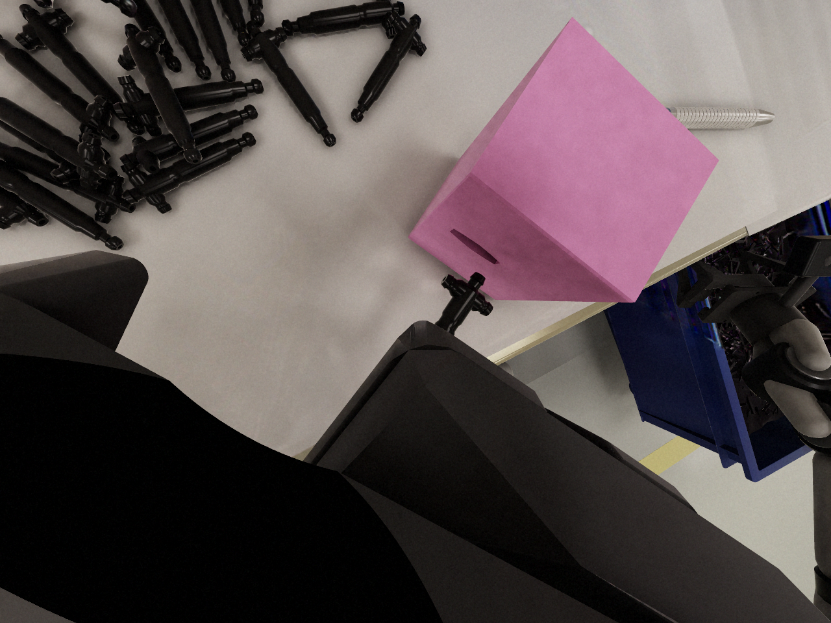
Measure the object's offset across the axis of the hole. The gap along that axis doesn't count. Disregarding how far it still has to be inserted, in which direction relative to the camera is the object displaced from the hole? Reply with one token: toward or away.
toward
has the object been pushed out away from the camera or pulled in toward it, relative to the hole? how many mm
pulled in toward the camera, 1.8 mm
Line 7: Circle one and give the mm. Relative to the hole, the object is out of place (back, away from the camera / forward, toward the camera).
Forward, toward the camera, 1.8 mm
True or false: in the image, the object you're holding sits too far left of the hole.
False
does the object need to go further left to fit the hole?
yes
